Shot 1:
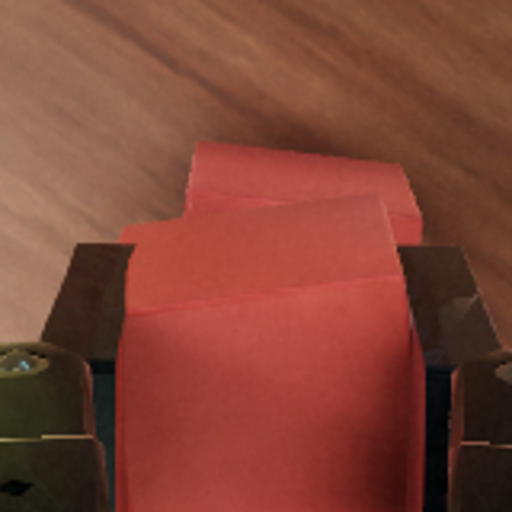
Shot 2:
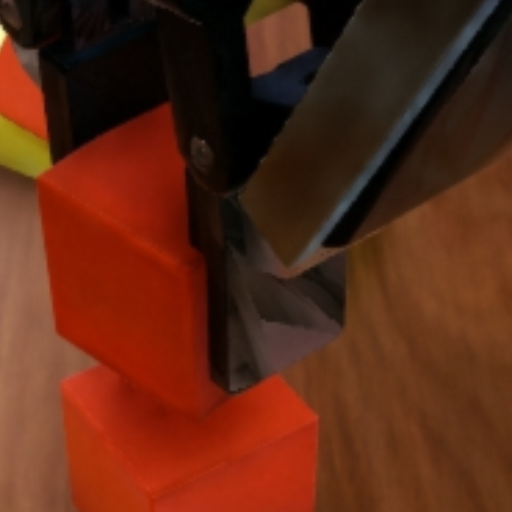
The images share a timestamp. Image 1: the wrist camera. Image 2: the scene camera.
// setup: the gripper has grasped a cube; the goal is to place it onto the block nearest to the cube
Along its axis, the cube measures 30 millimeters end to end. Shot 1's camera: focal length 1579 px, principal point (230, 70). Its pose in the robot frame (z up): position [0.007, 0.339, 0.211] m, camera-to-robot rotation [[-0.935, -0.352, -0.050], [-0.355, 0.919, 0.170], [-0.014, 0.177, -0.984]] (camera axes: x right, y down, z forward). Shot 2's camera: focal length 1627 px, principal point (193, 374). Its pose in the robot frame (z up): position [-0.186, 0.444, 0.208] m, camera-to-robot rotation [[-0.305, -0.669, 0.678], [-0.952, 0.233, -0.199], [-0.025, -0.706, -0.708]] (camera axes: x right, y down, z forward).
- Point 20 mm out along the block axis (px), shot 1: (293, 385)
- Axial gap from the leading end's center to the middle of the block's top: 10.9 mm
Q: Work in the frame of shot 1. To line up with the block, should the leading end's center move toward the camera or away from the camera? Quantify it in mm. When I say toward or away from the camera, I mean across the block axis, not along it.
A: 3.3 mm away
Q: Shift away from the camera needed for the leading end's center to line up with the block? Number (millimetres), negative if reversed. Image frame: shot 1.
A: 3.3
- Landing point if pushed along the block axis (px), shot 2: (192, 379)
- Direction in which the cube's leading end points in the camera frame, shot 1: [0.01, -0.19, 0.98]
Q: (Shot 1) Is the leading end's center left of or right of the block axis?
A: Left
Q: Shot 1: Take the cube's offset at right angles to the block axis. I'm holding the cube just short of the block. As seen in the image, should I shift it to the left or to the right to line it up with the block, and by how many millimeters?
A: To the right, 2.4 mm
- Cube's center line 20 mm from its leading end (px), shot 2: (185, 226)
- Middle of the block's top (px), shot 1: (289, 323)
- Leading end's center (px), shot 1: (268, 328)
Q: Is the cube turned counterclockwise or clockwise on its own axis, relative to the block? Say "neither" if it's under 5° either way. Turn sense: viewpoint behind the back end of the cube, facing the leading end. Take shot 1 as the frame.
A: Counterclockwise
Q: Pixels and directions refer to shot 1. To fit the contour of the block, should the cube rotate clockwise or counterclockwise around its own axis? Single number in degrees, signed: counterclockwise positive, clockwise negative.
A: -15
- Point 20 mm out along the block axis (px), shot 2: (182, 302)
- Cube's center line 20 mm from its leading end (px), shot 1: (270, 398)
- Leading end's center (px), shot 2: (190, 328)
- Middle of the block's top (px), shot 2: (186, 398)
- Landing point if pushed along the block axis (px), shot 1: (267, 298)
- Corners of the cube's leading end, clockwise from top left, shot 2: (53, 334), (185, 239), (327, 323), (196, 429)
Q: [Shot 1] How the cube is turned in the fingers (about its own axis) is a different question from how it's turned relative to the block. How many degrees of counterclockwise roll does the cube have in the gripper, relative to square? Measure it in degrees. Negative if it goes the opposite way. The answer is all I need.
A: 9
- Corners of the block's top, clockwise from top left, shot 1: (184, 189), (426, 218), (391, 453), (156, 425)
